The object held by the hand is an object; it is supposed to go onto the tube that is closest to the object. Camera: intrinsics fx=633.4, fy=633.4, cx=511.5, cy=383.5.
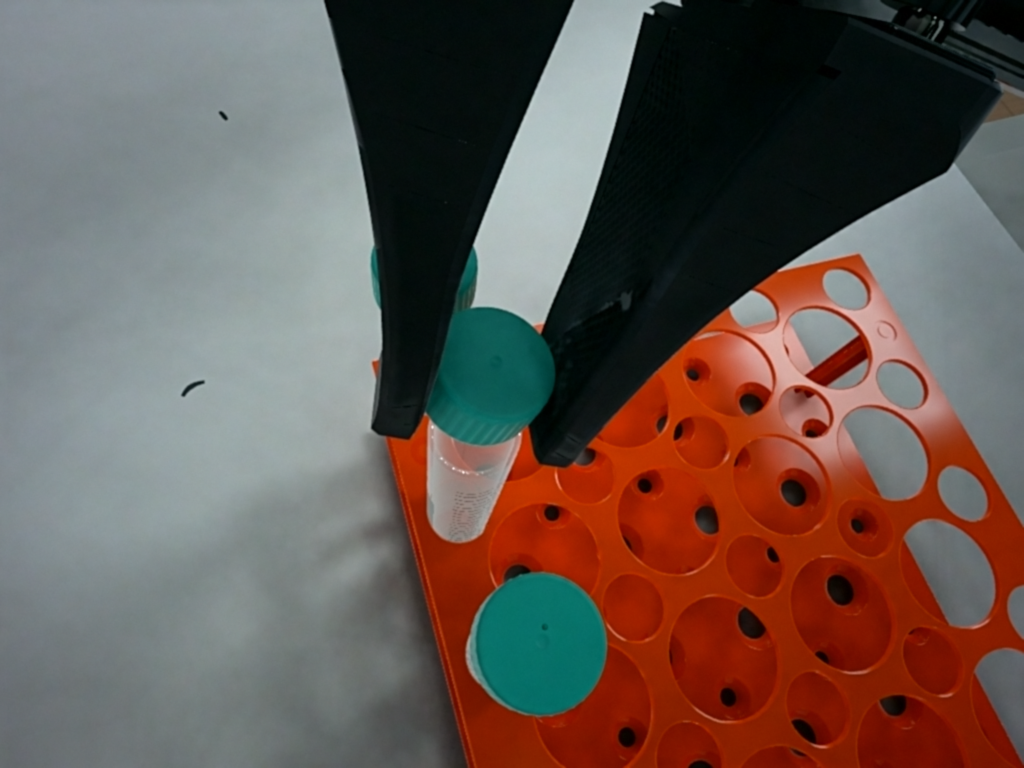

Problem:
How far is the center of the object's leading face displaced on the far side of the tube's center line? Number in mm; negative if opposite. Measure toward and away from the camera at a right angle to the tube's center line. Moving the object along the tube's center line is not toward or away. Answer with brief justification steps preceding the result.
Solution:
Leading end at (477, 388), tube at (475, 431)
Gap along the axis ≈ 5.2 mm
Pushed straight on, it lands at (475, 399)
Its miss has a component of 31.9 px further from the camera
Scale that way ≈ 5.22 px/mm
Offset = 31.9 / 5.22 = 6.1 mm
So: 6.1
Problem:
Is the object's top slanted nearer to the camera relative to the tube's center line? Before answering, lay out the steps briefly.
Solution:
Leading end at (477, 388)
10 mm back along its center line: (495, 362)
If it were straight, that would be at (482, 363)
The difference has a component of 4.4 px further from the camera
At about 5.64 px/mm, that's 4.4 / 5.64 = 0.8 mm
Its top leans asin(0.8 / 10) = 5° that way, so its leading end points nearer to the camera
So: No
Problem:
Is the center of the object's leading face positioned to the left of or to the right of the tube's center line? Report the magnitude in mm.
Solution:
1.2 mm left
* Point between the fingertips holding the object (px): (470, 421)
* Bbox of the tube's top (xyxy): [427, 388, 521, 477]
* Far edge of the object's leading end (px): (487, 336)
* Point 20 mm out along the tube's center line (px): (485, 387)
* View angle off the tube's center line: 20 deg
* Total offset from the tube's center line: 6.2 mm
